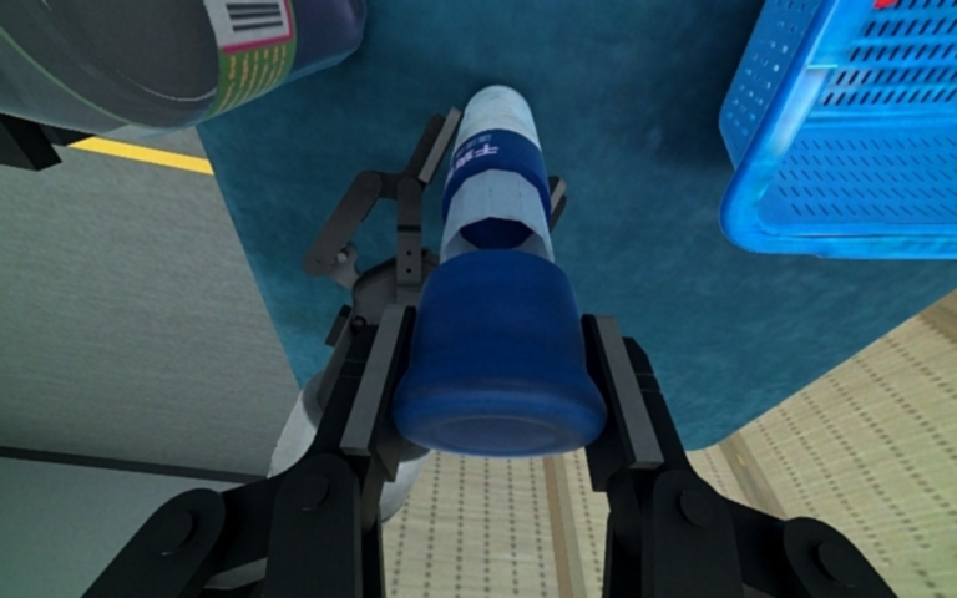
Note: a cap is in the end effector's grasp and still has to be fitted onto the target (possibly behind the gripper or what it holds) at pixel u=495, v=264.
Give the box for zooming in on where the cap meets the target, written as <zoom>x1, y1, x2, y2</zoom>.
<zoom>360, 160, 700, 500</zoom>
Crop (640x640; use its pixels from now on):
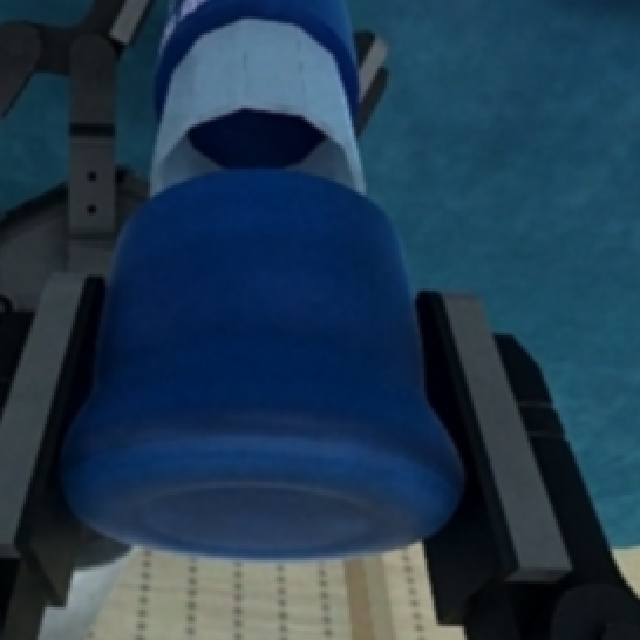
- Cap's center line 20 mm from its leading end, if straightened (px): [256, 373]
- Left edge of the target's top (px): [147, 198]
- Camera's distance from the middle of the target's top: 11.2 cm
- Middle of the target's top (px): [254, 198]
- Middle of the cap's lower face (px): [257, 271]
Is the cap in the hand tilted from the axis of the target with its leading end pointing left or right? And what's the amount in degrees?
0°
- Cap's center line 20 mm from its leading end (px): [256, 387]
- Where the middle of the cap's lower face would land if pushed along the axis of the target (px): [257, 198]
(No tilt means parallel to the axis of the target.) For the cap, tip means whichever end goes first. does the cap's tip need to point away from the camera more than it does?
yes
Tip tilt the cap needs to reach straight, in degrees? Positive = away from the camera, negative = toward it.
+10°
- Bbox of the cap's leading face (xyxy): [115, 168, 404, 343]
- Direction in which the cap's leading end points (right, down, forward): [0.04, -0.79, 0.61]
